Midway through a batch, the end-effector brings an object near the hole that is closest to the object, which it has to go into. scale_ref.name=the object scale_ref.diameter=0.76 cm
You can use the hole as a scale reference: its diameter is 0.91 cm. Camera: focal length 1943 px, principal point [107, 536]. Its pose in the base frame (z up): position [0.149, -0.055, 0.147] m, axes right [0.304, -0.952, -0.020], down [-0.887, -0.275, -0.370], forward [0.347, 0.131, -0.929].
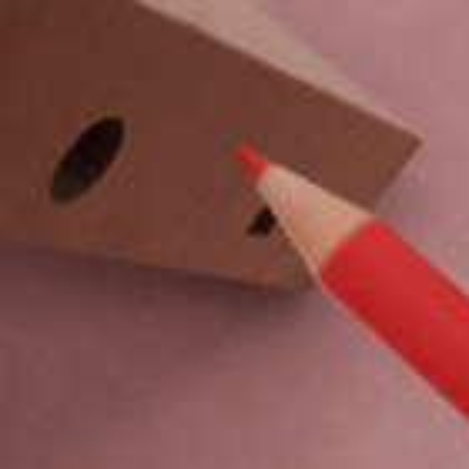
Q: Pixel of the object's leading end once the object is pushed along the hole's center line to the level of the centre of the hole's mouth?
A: [155, 82]
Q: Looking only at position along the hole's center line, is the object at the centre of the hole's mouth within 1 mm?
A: No
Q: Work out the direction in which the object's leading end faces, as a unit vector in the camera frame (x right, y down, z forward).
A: [-0.69, -0.69, 0.22]
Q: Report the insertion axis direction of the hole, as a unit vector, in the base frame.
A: [0.45, 0.89, 0.00]
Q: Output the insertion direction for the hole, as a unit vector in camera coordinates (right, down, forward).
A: [-0.71, -0.65, 0.27]
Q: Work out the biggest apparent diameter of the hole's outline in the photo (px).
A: 107 px
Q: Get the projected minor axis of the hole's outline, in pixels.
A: 43 px
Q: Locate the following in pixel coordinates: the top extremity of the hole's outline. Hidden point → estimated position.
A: [121, 118]
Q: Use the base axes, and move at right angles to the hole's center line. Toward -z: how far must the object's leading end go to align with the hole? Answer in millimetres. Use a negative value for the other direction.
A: 2.9
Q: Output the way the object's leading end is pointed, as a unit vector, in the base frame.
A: [0.48, 0.88, 0.07]
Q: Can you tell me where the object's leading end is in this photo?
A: [237, 148]
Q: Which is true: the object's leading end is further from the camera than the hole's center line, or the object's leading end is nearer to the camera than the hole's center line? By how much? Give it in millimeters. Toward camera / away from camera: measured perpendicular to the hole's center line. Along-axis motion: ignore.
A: Further, 1.0 mm
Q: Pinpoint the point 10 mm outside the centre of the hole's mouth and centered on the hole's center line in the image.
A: [170, 230]
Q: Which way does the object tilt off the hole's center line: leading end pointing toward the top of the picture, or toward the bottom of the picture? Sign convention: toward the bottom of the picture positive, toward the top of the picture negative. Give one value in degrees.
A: -3
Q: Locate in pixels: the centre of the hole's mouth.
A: [87, 160]
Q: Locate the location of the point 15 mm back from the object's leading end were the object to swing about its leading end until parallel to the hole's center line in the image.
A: [369, 255]
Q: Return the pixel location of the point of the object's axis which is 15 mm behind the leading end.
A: [364, 264]
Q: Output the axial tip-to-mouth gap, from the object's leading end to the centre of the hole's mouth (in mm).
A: 9.7 mm
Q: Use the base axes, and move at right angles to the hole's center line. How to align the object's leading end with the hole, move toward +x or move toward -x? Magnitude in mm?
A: -x, 7.6 mm
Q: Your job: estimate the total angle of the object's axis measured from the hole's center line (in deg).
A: 4°
